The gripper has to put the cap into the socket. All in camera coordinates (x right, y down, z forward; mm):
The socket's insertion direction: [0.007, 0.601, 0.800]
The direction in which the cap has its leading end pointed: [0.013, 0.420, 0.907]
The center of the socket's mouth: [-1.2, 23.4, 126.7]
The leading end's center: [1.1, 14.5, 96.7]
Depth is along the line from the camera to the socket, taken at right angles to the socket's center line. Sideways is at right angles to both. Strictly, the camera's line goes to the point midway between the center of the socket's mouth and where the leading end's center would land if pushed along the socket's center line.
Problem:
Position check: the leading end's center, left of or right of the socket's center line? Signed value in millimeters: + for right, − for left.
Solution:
2.3

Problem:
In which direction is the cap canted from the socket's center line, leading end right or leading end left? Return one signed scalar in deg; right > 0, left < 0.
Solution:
0.5

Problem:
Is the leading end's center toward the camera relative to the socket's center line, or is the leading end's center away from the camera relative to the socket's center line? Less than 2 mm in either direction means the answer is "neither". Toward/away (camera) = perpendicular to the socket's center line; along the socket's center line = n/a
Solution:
Toward

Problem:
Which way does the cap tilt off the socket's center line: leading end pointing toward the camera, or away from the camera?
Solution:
Away
